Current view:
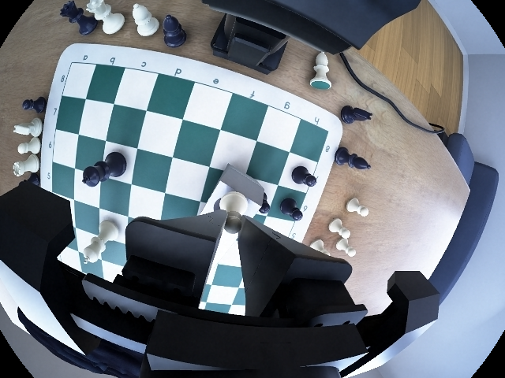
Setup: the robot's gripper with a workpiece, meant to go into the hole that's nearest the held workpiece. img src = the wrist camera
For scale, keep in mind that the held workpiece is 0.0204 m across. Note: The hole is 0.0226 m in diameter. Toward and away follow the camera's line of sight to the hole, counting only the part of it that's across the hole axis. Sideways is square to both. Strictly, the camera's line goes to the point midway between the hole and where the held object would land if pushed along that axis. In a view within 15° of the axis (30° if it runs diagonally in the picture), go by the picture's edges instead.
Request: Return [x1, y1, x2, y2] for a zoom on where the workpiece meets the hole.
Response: [180, 130, 280, 230]
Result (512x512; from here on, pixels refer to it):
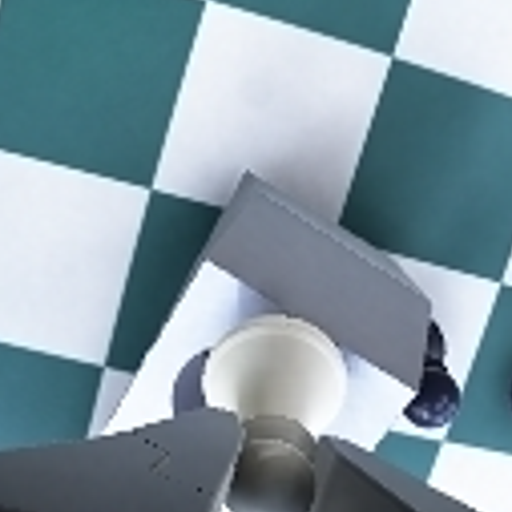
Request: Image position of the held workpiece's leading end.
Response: (275, 374)
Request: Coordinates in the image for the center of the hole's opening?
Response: (242, 410)
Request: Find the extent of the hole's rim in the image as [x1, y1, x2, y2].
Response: [171, 342, 315, 474]
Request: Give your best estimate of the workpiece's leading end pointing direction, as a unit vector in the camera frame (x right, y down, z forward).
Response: [-0.05, -0.46, 0.89]
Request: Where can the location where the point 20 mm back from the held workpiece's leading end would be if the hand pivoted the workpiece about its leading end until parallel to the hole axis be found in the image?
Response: (244, 440)
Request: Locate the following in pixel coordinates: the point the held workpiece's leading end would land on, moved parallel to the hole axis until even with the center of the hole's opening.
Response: (279, 365)
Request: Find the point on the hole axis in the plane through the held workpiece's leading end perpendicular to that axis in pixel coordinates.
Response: (237, 420)
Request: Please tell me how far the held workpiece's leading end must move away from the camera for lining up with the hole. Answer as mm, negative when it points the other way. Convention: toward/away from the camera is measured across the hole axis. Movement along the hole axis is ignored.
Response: 9.8
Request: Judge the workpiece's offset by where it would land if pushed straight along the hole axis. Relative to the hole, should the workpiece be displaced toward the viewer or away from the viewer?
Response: Away from the viewer
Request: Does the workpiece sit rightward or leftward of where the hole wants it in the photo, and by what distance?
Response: Rightward, 2.1 mm
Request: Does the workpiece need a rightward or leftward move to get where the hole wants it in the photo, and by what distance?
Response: Leftward, 2.1 mm
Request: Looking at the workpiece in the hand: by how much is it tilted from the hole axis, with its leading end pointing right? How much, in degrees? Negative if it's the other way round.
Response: -11
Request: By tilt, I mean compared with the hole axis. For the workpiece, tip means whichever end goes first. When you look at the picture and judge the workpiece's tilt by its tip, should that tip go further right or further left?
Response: The tip should go further right.
